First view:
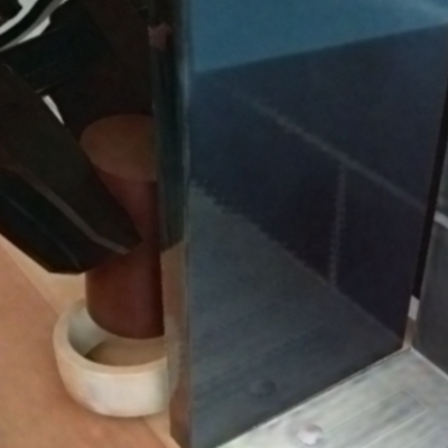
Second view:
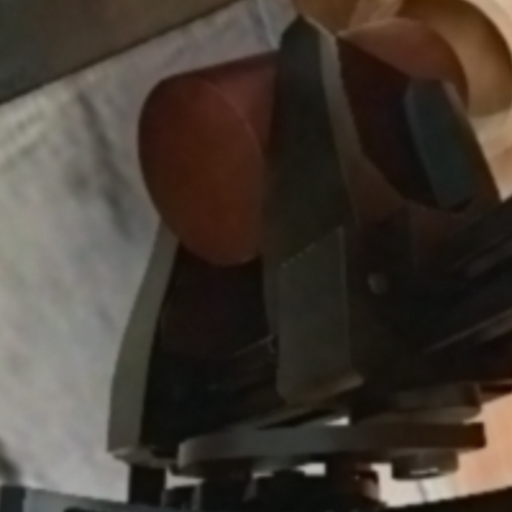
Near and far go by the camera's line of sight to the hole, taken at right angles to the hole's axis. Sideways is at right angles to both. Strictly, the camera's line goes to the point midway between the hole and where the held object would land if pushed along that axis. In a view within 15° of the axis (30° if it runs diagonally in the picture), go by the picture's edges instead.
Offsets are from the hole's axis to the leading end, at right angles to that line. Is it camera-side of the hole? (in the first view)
No.
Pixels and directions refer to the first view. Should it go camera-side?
Yes.
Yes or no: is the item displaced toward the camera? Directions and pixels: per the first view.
No
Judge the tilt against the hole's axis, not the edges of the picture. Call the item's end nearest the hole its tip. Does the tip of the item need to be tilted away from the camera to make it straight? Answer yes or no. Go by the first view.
no
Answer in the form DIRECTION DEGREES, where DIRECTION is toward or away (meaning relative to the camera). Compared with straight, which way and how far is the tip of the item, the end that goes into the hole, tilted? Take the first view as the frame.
away 8
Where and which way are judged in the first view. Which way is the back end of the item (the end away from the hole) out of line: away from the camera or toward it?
Toward it
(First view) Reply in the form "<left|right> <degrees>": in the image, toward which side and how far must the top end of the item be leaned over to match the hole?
left 7
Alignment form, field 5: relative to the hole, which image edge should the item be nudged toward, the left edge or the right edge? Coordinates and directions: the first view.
Left edge
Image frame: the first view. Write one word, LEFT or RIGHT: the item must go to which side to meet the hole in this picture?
LEFT
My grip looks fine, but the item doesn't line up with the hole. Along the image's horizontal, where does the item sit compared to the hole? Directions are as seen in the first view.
To the right of it.
